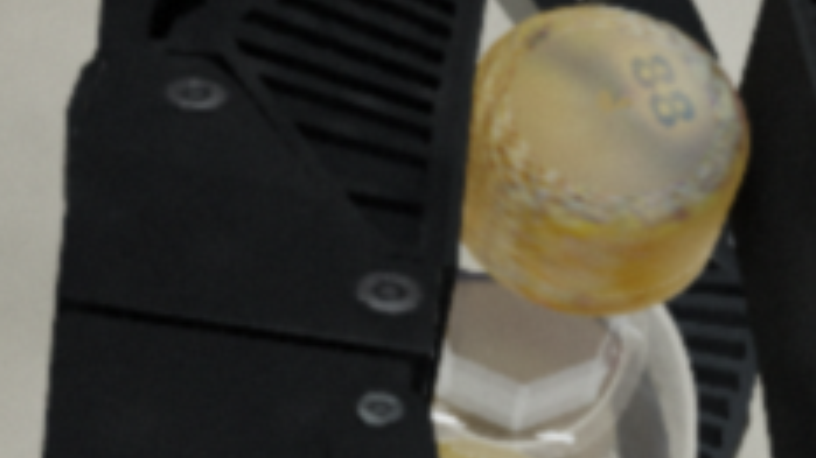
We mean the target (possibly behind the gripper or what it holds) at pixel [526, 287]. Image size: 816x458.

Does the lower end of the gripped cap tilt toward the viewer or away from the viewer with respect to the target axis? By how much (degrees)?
12 degrees toward
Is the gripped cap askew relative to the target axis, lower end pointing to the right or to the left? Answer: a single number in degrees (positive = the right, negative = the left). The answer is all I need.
-3
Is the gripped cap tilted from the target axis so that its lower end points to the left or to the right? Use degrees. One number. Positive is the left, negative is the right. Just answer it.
3
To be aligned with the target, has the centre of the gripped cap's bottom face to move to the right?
no
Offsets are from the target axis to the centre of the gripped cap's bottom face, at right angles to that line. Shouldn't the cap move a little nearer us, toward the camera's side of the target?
Yes
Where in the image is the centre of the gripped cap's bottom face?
(583, 199)
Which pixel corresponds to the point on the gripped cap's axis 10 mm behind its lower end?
(600, 145)
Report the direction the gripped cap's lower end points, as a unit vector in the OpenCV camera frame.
[-0.19, 0.63, 0.75]
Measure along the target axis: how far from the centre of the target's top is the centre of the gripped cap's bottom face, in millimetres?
6 mm
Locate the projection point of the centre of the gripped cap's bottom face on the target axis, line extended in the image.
(530, 268)
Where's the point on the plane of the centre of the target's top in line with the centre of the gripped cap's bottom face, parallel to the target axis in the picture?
(578, 218)
